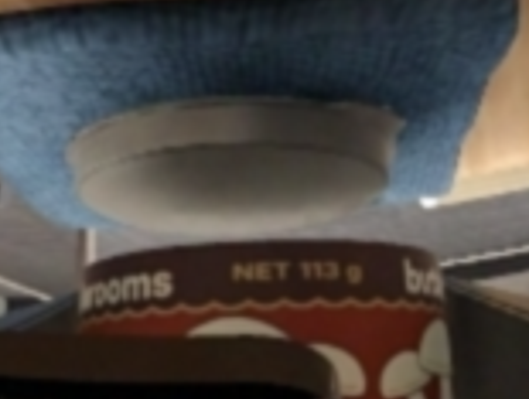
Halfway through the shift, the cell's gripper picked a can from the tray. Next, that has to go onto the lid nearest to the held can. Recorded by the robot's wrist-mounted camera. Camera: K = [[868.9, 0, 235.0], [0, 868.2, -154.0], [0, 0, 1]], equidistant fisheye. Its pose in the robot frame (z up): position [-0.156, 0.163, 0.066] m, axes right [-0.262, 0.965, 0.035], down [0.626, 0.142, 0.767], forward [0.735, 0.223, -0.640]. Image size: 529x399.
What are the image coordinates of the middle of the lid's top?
(232, 198)
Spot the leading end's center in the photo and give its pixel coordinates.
(260, 280)
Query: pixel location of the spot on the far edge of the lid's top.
(235, 236)
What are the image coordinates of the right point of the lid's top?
(390, 188)
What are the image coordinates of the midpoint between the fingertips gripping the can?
(255, 308)
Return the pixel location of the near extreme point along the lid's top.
(228, 145)
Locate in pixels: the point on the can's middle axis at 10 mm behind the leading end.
(262, 332)
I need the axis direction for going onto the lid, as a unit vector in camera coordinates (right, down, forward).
[-0.04, -0.77, 0.64]
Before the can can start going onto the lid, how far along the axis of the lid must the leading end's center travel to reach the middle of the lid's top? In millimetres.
18.7 mm
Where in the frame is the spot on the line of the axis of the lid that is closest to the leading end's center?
(236, 288)
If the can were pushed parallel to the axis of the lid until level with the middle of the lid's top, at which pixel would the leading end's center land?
(256, 186)
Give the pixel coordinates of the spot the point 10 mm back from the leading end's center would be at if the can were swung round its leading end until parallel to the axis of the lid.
(263, 332)
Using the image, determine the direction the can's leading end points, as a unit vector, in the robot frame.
[-0.01, 0.01, -1.00]
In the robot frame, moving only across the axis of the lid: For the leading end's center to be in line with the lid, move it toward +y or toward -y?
-y
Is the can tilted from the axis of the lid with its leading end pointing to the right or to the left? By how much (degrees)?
right, 1 degree
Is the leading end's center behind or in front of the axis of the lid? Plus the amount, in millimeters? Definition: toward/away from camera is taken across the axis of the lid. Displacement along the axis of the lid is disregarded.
Hard to tell from this view: probably between 13.0 mm in front and 3.0 mm in front. A closer look or another angle would help.
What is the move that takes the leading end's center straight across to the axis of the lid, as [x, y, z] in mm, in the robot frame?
[8.4, -2.4, 0.0]
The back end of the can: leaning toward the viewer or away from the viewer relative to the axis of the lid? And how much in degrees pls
0 degrees
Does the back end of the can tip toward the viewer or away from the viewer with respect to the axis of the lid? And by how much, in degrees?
0 degrees
